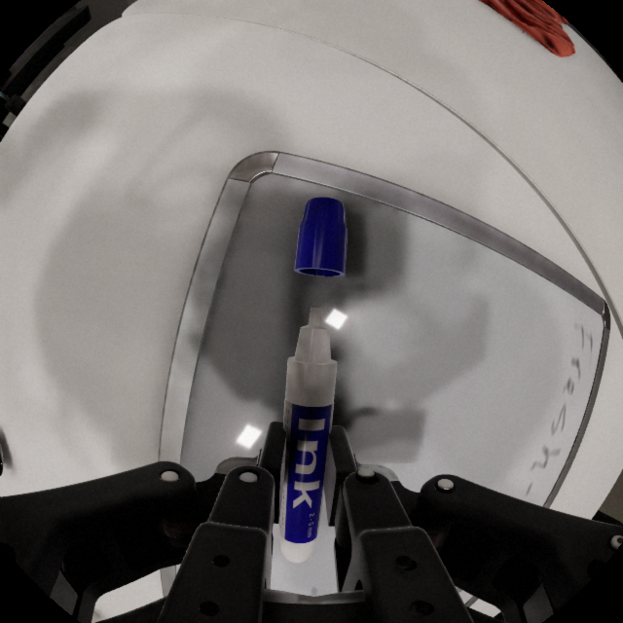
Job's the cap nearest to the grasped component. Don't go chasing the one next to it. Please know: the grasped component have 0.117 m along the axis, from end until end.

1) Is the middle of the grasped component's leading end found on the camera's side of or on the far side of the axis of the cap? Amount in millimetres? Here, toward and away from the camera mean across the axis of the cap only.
Unclear from this view: somewhere between 6.0 mm to the camera's side and 5.0 mm to the far side. A closer look or another angle would help.
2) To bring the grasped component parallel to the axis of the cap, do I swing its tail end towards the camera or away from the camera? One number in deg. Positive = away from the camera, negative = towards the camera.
1
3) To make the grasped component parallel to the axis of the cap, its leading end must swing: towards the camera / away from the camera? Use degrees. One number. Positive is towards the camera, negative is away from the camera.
1
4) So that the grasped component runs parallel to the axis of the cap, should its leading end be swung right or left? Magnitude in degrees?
1° right
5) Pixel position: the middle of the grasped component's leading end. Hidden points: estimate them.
(316, 307)
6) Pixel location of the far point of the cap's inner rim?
(319, 275)
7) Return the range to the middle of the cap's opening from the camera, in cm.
9.7 cm
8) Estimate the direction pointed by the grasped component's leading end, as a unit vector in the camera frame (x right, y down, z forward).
[0.08, -1.00, 0.03]
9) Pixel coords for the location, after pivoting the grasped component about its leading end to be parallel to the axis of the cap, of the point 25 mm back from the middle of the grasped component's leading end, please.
(310, 377)
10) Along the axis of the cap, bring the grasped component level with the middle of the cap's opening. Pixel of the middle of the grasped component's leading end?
(319, 271)
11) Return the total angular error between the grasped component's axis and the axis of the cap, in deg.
1
